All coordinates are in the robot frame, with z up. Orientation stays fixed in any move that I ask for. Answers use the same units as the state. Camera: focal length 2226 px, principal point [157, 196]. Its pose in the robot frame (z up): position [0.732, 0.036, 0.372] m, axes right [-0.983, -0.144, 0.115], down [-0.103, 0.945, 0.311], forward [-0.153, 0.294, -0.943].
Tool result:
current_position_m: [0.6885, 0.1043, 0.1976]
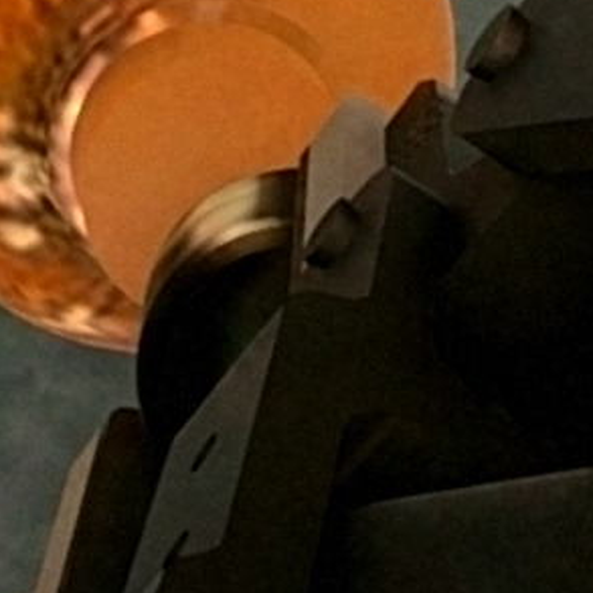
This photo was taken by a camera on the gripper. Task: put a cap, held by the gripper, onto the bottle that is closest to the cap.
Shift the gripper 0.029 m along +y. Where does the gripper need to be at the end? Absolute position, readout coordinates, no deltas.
[0.6885, 0.1333, 0.1976]
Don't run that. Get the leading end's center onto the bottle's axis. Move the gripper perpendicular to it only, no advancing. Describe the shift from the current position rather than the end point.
[0.0091, -0.0101, 0.0000]
